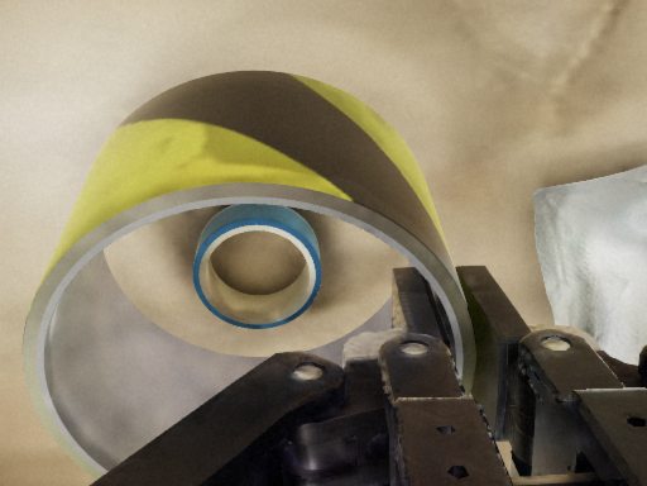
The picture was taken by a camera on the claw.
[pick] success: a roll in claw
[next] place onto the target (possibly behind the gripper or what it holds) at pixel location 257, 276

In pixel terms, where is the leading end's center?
(259, 236)

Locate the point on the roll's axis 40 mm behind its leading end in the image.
(255, 339)

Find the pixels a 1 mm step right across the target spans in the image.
3.7

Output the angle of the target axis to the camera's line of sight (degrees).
31.3°

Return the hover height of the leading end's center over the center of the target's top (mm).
7.2 mm

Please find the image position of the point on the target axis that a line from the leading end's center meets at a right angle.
(256, 290)

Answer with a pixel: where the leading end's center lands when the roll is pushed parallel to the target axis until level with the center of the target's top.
(260, 223)

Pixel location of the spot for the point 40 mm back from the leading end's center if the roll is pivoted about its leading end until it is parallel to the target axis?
(255, 329)

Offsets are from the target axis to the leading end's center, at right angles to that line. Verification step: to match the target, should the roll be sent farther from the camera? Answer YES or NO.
YES

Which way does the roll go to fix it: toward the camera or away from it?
Away from the camera, 16.0 mm.

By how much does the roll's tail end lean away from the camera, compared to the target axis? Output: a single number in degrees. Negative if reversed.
3.6

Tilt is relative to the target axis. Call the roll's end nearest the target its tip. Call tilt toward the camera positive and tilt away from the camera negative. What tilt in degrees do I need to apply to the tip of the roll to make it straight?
-3.6°

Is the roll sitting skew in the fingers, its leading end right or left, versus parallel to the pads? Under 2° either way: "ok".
ok
